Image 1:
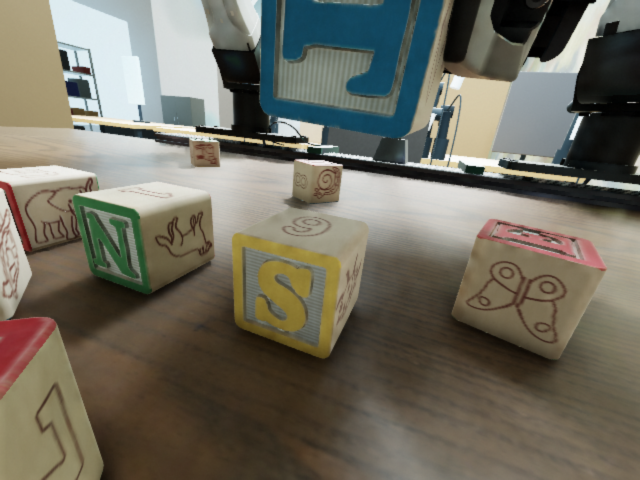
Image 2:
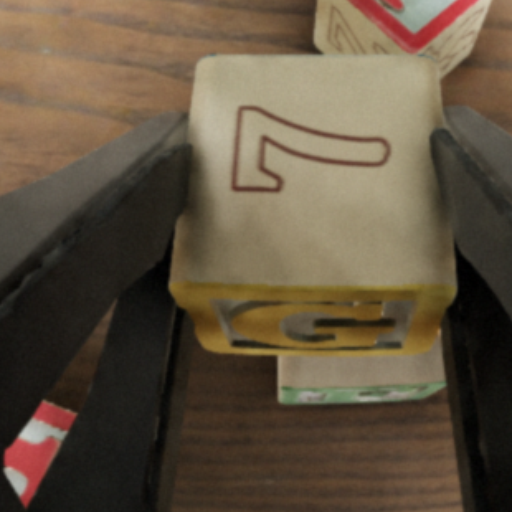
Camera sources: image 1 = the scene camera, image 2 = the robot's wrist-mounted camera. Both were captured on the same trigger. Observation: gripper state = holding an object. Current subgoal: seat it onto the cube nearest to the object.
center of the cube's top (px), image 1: [308, 226]
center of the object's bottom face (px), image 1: [352, 123]
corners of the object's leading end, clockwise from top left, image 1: [259, 114], [321, 114], [424, 131], [406, 141]
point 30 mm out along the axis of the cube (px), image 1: [316, 109]
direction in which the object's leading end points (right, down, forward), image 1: [-0.12, 0.88, 0.47]
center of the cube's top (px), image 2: [365, 305]
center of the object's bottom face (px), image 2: [318, 257]
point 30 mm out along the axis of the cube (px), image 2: [389, 260]
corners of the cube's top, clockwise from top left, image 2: [282, 227], [438, 224], [453, 382], [283, 389]
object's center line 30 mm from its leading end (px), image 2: [314, 162]
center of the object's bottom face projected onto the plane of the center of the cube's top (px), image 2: [309, 298]
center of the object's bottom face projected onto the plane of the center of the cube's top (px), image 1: [338, 234]
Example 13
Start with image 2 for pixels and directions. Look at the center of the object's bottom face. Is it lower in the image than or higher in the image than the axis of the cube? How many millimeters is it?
higher, 1.4 mm
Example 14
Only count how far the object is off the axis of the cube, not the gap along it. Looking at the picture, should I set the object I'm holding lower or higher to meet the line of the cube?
lower
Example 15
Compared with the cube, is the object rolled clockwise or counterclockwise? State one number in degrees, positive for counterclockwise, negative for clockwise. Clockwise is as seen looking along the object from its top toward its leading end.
-2
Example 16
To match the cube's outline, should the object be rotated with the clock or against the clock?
against
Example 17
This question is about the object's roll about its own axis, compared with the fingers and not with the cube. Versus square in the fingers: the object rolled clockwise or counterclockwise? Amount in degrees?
clockwise, 1°
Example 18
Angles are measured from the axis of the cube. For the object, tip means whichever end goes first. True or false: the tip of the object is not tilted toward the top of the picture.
True
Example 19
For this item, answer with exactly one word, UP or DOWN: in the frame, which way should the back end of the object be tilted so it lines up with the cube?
DOWN
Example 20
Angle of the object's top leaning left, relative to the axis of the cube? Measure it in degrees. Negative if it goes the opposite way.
+4
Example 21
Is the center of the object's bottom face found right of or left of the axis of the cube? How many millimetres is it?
left, 9.7 mm
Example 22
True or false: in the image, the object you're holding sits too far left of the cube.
True
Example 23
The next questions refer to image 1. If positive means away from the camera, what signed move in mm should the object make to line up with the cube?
+4.6 mm
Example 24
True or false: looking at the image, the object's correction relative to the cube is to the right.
False
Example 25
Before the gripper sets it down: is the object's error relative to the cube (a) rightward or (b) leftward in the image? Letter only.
a
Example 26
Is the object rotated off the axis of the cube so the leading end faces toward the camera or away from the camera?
away
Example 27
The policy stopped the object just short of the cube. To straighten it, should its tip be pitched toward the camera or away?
Its tip should be pitched toward the camera.
